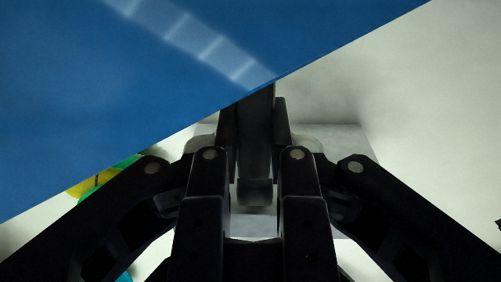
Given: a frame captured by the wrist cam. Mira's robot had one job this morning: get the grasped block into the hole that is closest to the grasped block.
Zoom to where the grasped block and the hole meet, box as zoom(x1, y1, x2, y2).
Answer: zoom(130, 40, 350, 260)
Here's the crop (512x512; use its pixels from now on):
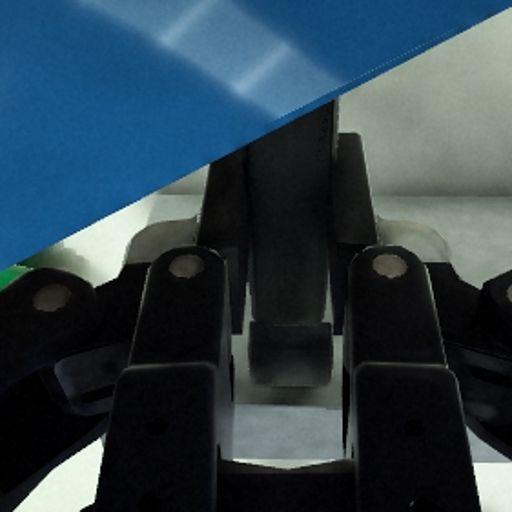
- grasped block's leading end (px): (287, 296)
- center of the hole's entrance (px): (289, 352)
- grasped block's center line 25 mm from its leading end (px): (286, 227)
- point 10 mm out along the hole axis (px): (289, 323)
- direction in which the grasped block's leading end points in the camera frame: [0.01, 0.66, 0.75]
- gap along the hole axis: 13.5 mm
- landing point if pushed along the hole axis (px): (287, 334)
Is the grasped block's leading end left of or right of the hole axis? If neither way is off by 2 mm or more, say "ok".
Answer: ok
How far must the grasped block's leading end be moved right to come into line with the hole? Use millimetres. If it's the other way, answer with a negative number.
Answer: +0.5
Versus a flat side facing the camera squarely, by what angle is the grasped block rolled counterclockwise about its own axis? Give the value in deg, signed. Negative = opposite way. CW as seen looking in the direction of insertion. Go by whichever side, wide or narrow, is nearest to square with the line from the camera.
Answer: -0.3
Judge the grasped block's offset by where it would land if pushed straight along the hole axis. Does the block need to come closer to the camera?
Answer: Yes.
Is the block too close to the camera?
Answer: No.
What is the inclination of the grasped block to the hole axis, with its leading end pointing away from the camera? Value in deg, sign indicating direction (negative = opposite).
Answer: +10.7
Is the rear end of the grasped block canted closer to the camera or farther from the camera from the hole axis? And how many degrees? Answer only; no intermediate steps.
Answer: 10.7 degrees closer
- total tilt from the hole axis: 10.7 degrees
